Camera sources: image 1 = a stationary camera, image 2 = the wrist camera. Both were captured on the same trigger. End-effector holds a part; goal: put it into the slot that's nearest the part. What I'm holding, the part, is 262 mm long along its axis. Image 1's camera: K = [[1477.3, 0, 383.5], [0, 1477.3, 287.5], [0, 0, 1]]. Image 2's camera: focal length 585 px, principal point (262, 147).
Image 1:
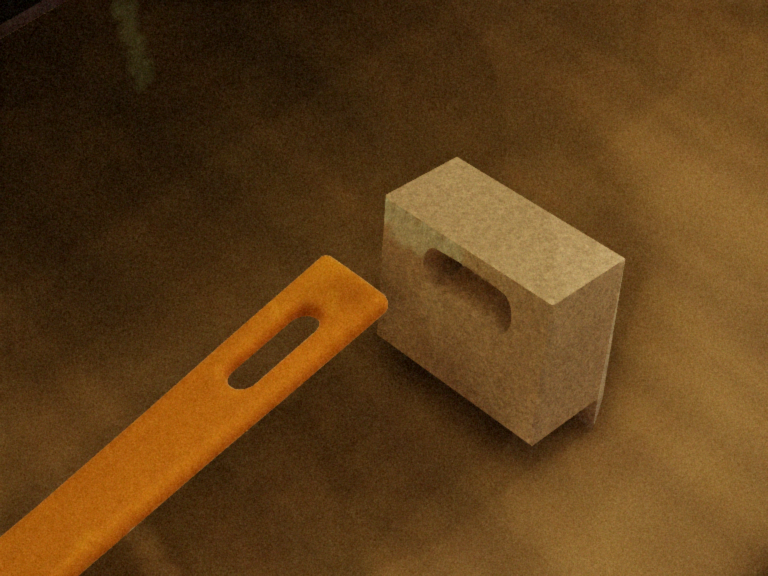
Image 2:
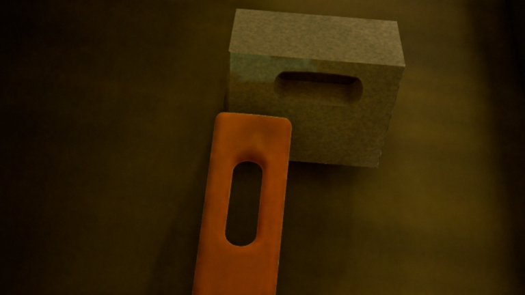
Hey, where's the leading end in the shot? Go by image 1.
(359, 278)

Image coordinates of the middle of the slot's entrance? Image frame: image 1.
(466, 289)

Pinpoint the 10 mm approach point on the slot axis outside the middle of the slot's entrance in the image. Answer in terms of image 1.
(436, 307)

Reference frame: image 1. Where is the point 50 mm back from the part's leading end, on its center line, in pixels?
(199, 413)

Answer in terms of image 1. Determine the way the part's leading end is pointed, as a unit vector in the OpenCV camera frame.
[0.71, -0.61, 0.35]

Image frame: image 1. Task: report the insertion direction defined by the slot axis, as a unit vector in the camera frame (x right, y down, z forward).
[0.72, -0.42, 0.56]

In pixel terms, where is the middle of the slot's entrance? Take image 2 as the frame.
(317, 88)

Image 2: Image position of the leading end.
(254, 116)

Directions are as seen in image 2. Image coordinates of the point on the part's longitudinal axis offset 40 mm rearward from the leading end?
(239, 244)

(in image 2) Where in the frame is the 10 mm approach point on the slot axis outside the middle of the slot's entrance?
(318, 108)

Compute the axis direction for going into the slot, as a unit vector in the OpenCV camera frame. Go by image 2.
[0.06, -0.69, 0.72]

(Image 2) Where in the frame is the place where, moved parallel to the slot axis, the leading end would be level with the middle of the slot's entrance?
(258, 82)

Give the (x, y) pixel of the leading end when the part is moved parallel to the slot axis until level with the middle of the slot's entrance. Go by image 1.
(409, 249)

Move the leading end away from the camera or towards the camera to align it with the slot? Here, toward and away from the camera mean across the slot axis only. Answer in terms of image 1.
towards

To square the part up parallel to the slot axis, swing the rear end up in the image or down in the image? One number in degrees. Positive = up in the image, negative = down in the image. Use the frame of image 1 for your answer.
+10

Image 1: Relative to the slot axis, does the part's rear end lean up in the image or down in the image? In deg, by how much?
down, 10°

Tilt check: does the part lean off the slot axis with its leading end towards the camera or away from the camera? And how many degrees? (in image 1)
towards, 13°
